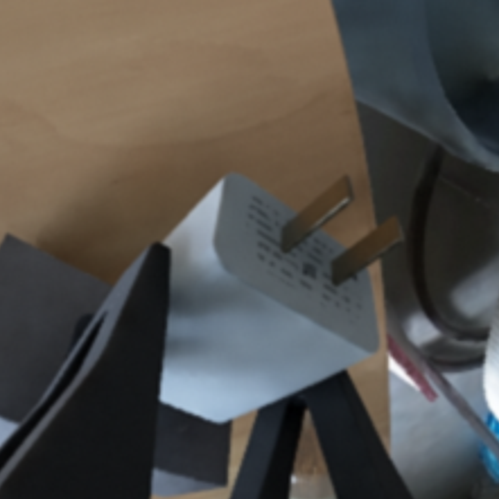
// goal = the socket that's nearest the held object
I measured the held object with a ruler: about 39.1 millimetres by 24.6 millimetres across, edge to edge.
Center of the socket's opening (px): [134, 373]
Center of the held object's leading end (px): [170, 359]
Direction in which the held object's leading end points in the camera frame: [-0.58, 0.54, 0.61]
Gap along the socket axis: 17.5 mm
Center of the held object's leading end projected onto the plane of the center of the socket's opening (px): [139, 379]
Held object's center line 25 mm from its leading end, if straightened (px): [230, 318]
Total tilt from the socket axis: 0°
